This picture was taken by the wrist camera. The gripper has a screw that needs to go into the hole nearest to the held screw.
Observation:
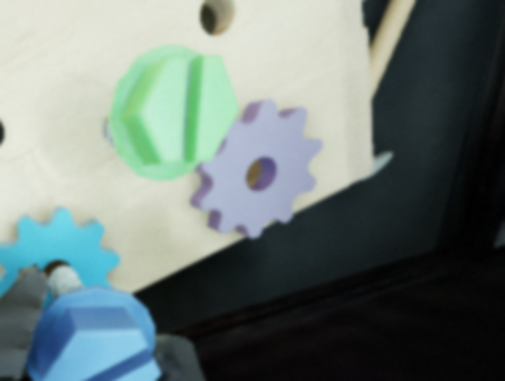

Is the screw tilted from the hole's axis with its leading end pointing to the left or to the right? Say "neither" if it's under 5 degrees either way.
neither

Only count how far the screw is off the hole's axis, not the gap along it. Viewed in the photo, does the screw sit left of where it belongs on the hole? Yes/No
No

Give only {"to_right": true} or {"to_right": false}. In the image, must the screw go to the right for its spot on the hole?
{"to_right": false}

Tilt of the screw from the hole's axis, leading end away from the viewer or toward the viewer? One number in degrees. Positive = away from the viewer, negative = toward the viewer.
1

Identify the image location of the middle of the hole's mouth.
[57, 275]

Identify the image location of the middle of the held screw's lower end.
[63, 278]

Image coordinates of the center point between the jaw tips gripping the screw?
[103, 302]

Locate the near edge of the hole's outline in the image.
[52, 261]

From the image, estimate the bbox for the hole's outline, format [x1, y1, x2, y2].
[41, 260, 73, 290]

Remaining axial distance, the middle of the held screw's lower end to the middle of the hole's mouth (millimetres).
5 mm

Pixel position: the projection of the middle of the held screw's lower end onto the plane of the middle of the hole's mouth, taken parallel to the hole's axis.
[61, 273]
